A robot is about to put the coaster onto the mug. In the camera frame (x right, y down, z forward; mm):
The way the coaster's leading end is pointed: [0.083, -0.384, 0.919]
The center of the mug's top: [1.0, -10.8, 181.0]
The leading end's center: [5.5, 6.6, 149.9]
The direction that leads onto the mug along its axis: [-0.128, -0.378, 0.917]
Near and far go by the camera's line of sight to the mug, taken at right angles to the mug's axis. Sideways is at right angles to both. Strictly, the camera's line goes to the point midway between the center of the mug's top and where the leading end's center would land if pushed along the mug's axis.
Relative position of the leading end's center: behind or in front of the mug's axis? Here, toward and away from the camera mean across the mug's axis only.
behind
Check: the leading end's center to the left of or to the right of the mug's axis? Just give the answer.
left
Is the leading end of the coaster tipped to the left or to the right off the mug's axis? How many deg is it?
right, 11°
